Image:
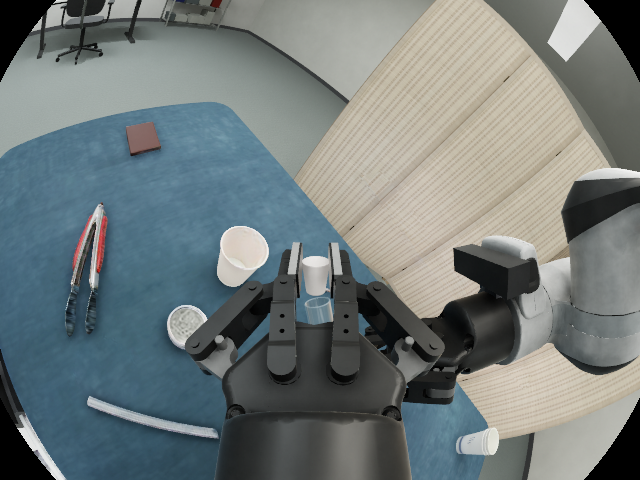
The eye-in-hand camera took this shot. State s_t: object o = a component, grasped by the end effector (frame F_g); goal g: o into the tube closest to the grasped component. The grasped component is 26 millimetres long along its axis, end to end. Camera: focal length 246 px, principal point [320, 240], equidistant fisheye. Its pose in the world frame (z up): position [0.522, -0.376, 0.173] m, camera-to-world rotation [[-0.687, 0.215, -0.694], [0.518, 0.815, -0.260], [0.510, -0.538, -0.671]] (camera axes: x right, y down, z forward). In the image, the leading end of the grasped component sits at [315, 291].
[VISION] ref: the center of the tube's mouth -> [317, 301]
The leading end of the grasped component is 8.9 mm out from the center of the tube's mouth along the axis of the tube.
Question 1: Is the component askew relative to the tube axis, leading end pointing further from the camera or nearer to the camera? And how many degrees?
11° further
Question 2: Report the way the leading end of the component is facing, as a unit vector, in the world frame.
[0.00, 0.69, -0.72]
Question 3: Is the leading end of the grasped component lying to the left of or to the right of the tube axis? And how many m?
0.000 m
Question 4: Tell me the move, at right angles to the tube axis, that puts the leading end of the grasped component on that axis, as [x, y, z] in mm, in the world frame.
[0.2, -0.2, -0.3]
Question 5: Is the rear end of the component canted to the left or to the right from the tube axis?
right
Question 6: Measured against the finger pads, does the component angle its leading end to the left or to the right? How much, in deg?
0°
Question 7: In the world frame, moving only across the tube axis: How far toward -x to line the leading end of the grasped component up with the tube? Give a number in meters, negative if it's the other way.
0.000
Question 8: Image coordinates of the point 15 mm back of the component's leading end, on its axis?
[315, 274]
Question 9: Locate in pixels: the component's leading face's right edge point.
[325, 290]
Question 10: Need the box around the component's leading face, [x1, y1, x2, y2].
[306, 286, 325, 296]
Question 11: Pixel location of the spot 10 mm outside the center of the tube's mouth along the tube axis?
[314, 290]
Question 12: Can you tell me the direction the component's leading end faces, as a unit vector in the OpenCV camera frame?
[-0.01, 0.95, 0.30]
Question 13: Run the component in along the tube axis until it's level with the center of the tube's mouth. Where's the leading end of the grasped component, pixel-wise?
[317, 301]
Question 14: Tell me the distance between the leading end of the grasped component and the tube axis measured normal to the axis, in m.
0.000
